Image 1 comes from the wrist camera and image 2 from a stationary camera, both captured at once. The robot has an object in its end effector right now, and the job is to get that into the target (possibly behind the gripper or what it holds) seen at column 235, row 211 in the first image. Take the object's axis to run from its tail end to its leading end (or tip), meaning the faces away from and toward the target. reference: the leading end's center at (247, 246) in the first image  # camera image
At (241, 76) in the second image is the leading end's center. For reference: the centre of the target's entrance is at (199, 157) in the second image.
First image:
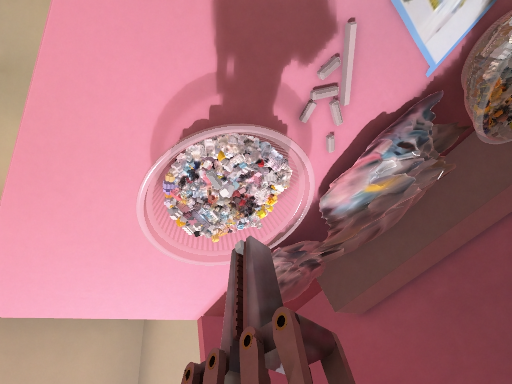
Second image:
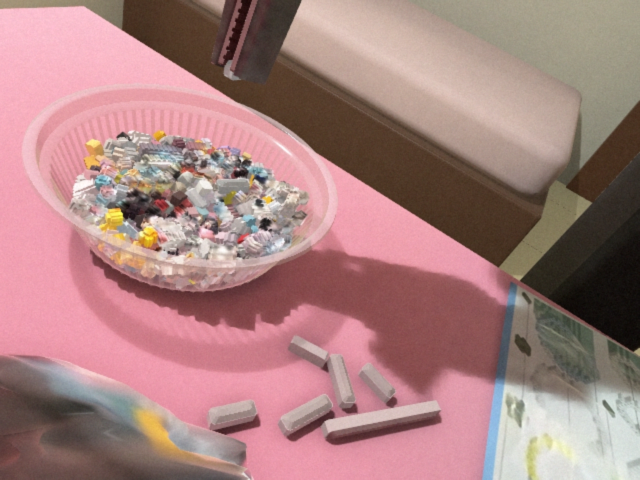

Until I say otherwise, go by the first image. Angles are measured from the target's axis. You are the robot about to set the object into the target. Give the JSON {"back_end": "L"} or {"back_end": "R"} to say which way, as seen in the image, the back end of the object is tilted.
{"back_end": "L"}
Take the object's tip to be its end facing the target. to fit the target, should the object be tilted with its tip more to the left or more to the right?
left
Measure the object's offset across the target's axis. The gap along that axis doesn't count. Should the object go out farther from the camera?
Yes
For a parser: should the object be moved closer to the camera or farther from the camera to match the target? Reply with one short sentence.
It should be moved farther from the camera.
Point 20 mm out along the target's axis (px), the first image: (240, 227)
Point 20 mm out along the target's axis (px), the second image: (206, 125)
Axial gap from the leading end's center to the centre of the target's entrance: 49.0 mm
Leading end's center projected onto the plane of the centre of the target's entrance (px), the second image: (221, 160)
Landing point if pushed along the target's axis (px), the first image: (232, 202)
